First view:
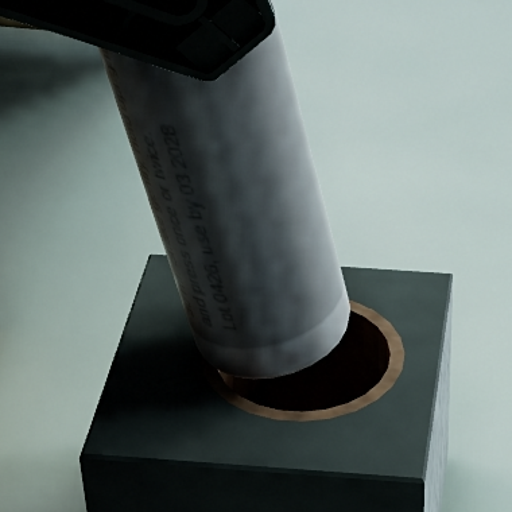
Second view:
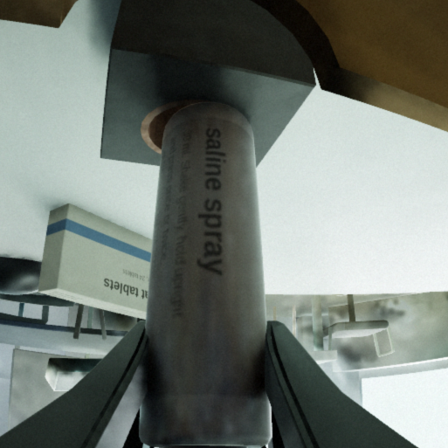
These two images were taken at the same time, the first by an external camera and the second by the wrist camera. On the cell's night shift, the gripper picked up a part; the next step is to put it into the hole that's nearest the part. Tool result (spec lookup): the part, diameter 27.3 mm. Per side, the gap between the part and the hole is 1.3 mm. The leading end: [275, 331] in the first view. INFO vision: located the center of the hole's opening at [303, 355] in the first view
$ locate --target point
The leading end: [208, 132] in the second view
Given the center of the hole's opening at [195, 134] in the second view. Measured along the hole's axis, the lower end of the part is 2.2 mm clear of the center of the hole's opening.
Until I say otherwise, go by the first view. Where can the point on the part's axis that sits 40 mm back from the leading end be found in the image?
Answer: [220, 141]

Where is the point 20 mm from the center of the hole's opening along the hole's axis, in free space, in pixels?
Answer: [299, 260]

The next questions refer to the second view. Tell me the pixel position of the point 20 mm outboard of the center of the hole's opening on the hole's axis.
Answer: [193, 189]

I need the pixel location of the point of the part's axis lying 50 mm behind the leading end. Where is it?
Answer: [206, 280]

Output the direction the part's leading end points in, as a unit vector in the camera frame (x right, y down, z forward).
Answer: [0.00, -0.80, 0.60]

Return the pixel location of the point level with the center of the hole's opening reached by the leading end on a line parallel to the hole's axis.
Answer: [208, 126]

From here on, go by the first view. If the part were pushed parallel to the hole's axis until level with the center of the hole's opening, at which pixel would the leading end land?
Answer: [276, 341]

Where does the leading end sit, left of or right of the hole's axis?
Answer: left

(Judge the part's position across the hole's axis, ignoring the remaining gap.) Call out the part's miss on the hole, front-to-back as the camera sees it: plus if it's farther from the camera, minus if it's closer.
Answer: +4 mm

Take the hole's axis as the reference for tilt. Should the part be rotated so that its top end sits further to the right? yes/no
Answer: yes

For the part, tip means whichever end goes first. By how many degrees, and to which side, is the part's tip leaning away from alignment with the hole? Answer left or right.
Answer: 11 degrees, right

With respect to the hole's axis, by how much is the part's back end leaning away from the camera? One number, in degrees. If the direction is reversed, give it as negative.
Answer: -1

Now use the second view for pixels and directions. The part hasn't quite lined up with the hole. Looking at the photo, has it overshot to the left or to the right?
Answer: It has overshot to the right.

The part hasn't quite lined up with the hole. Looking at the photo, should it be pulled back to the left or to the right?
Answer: It should be pulled back to the left.
